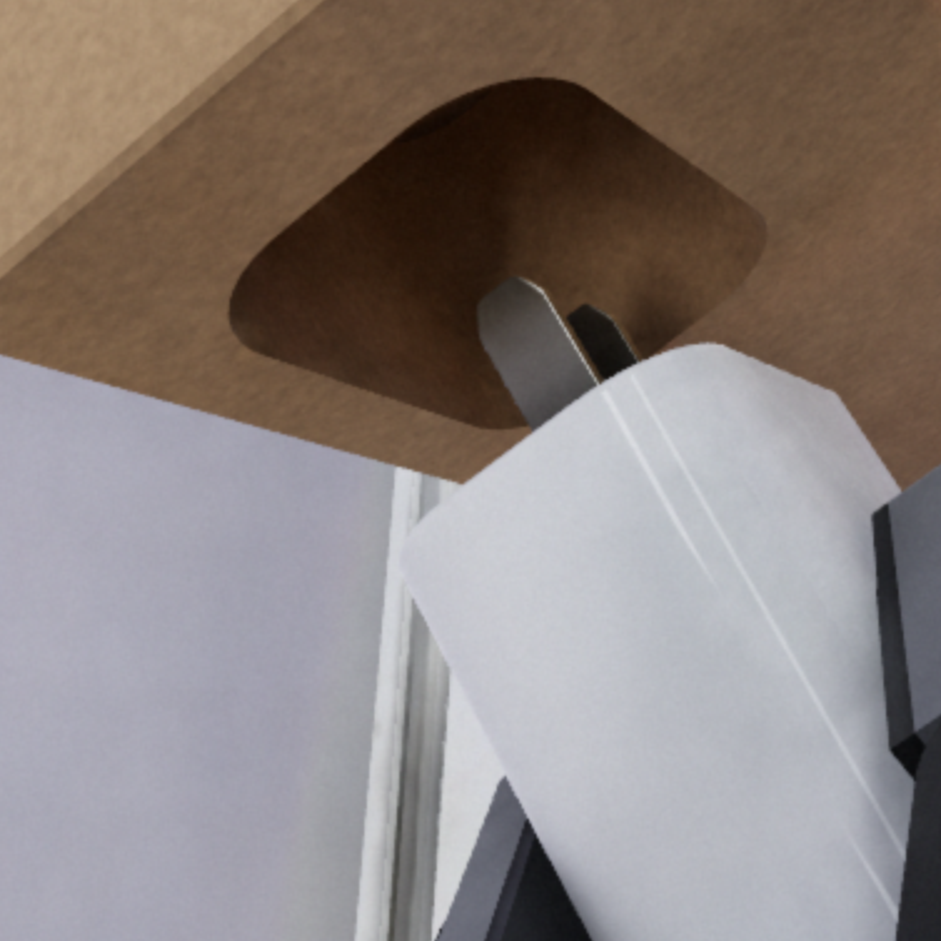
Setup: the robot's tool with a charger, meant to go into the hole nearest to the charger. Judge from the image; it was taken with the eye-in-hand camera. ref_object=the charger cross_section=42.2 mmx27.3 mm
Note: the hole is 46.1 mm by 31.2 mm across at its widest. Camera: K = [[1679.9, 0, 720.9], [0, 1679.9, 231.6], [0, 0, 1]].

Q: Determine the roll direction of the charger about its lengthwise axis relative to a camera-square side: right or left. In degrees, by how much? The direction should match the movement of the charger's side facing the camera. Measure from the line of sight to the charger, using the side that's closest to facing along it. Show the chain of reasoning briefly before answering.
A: Across its leading end, its midline runs from (510, 322) to (562, 282)
Square to the camera, that would run from (507, 320) to (565, 285)
So it's rolled about 17° left
=> 17 deg left
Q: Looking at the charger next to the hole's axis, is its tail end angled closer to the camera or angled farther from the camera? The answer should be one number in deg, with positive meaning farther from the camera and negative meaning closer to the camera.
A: +7
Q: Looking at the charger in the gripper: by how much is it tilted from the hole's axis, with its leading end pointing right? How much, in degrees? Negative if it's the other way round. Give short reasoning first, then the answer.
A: Leading end at (536, 302)
50 mm back along its center line: (886, 889)
If it were straight, that would be at (849, 903)
The difference has a component of 39.6 px right
At about 15.33 px/mm, that's 39.6 / 15.33 = 2.6 mm
Its tail end leans asin(2.6 / 50) = 3° that way, so its leading end points left
=> -3
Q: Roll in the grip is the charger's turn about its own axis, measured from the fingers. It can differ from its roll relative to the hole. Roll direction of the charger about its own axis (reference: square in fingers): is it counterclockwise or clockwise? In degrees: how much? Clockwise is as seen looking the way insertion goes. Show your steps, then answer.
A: Across its leading end, its midline runs from (510, 322) to (562, 282)
Square in the fingers, that would run from (510, 322) to (562, 282)
So it's rolled about 0°
=> 0 deg
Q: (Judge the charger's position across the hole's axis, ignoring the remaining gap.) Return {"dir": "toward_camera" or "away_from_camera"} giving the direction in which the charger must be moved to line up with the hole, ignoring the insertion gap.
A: {"dir": "toward_camera"}
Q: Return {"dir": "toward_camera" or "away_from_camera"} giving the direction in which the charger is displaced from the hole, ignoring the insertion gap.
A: {"dir": "away_from_camera"}
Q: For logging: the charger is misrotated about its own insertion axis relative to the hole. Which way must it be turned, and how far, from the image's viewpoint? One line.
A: counterclockwise 2 degrees
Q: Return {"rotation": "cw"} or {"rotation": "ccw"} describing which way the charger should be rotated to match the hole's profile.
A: {"rotation": "ccw"}
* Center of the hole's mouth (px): (525, 277)
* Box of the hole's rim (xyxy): [230, 81, 766, 429]
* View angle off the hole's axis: 59 deg
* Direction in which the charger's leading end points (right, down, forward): [-0.51, -0.78, 0.37]
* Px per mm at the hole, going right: 13.0
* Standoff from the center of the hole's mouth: 1.2 mm
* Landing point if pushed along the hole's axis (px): (530, 290)
